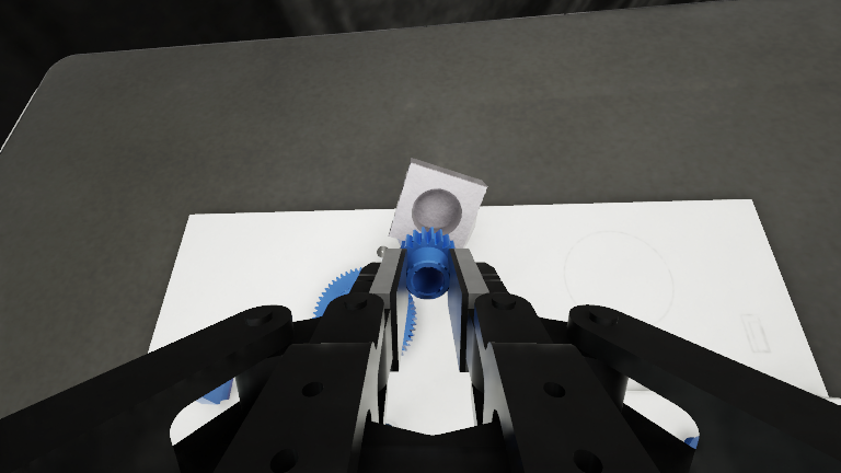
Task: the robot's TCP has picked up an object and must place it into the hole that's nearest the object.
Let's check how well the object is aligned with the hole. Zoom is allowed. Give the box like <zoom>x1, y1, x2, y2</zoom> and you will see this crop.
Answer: <zoom>350, 160, 520, 330</zoom>
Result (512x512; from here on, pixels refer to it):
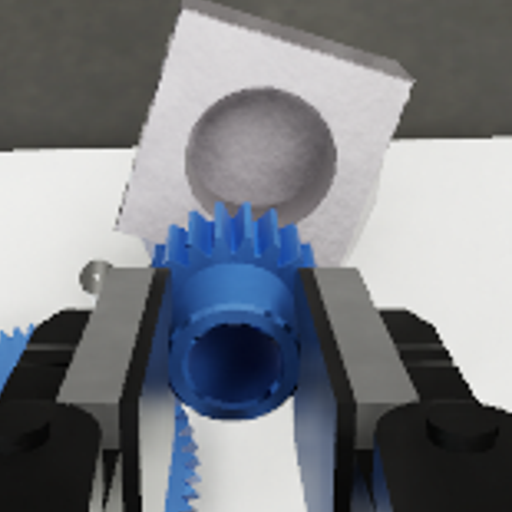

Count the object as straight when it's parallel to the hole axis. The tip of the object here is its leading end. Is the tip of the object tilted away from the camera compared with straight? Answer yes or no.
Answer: no

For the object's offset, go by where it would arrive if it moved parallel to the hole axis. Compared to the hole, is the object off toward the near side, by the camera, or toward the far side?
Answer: Toward the far side, 7 mm.

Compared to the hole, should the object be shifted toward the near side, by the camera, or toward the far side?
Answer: Toward the near side, 7 mm.

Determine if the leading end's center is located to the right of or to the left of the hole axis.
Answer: Left
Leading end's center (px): (232, 280)
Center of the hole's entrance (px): (260, 161)
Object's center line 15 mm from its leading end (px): (234, 341)
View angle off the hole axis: 17°
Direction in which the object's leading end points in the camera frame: [0.01, -0.42, 0.91]
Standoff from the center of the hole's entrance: 28 mm
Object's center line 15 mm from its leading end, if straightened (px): (235, 332)
